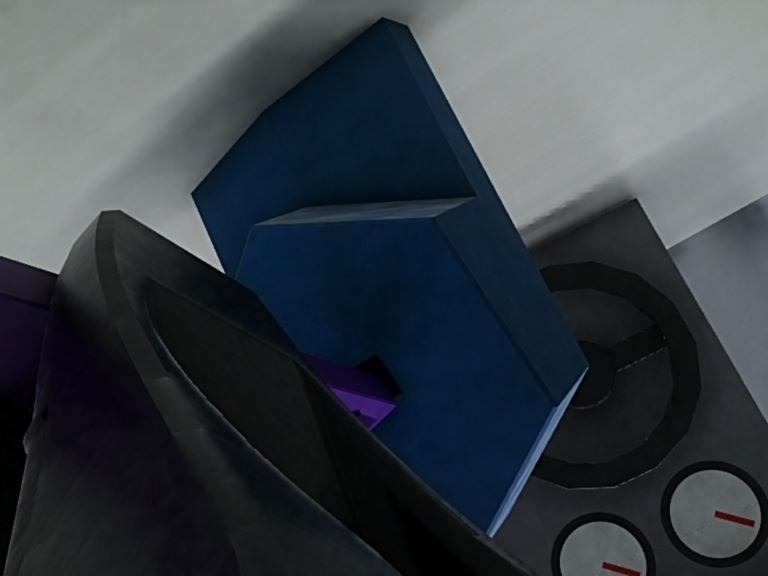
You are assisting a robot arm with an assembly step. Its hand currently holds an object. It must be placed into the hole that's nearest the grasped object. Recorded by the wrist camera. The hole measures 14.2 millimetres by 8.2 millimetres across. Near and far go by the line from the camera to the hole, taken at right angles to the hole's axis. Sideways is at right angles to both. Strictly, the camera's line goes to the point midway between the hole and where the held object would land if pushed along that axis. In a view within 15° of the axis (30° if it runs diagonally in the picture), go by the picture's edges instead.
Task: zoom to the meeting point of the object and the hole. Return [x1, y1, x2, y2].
[250, 280, 470, 500]
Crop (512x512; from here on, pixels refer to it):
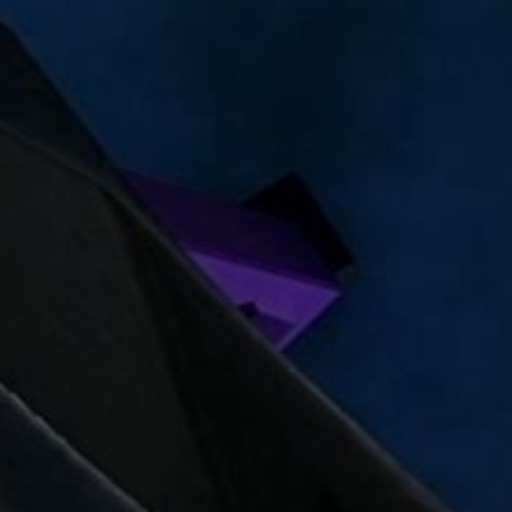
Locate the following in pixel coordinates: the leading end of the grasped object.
(258, 316)
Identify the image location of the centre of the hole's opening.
(254, 268)
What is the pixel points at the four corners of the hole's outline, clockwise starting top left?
(151, 261), (294, 169), (363, 274), (216, 361)
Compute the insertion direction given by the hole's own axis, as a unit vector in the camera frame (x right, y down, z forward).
[0.45, -0.26, 0.85]
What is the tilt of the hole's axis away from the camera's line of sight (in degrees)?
37
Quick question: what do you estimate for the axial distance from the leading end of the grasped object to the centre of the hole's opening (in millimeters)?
3.6
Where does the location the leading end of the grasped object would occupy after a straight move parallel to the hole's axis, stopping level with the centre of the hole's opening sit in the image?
(283, 296)
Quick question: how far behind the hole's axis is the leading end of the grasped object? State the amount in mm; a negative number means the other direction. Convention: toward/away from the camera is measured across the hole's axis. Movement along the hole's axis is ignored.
-0.5
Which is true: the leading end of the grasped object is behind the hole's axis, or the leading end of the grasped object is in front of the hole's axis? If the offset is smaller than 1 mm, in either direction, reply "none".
none
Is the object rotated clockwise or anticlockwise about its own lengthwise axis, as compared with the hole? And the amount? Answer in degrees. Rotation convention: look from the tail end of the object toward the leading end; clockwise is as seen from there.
15 degrees anticlockwise
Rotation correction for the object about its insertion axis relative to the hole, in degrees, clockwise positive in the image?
+15
